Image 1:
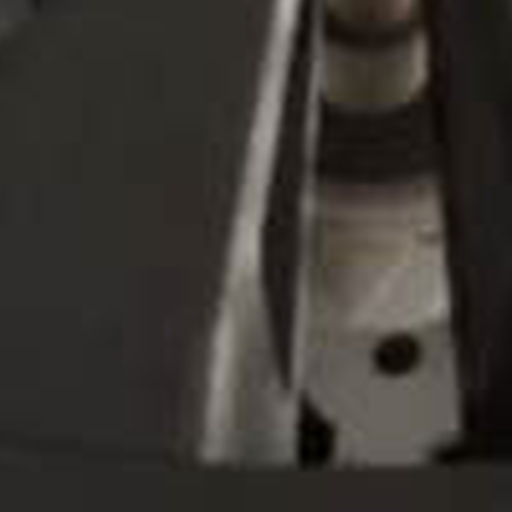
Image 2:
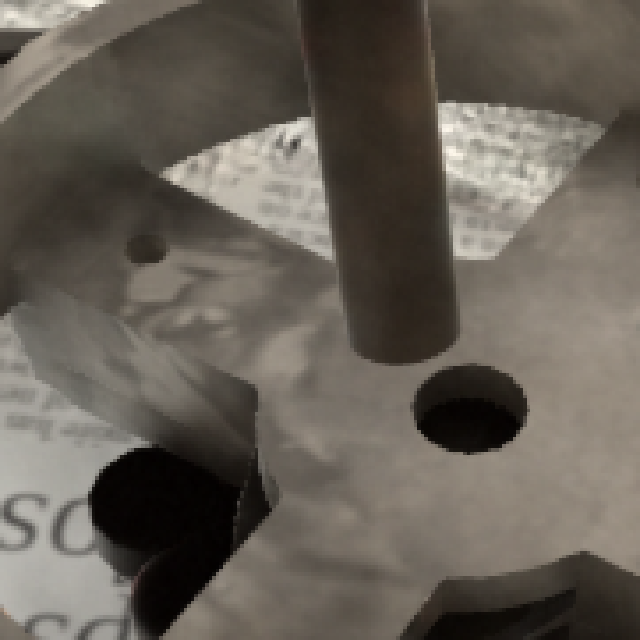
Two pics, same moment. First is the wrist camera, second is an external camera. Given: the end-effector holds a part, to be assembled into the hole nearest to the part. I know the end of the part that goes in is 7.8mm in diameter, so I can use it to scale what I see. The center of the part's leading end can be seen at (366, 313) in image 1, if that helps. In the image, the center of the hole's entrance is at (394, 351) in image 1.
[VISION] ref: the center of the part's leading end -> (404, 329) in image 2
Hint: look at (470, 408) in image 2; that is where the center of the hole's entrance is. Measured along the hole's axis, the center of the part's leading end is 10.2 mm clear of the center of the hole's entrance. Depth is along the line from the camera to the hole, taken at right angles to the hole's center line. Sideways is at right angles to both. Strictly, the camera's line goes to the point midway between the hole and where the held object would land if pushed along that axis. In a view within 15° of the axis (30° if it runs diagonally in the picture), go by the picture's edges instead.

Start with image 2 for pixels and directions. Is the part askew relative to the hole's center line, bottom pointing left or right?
Right
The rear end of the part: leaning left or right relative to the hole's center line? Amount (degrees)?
Left, 6°
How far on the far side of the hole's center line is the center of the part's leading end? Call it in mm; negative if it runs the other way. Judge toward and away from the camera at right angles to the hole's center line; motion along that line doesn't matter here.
-0.8
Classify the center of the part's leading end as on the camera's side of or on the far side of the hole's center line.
Camera's side
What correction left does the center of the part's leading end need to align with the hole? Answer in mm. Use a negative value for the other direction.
-4.8
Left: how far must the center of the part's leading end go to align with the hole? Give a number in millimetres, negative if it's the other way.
-4.8
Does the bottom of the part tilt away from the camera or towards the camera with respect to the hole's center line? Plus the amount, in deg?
Towards, 12°
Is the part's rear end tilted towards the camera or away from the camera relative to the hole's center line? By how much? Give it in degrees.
Away, 12°
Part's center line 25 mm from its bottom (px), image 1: (367, 238)
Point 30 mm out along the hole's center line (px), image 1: (363, 305)
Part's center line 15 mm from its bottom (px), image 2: (381, 153)
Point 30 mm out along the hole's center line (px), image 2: (485, 129)
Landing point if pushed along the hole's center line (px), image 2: (403, 416)
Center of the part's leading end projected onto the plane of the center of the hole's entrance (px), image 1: (376, 328)
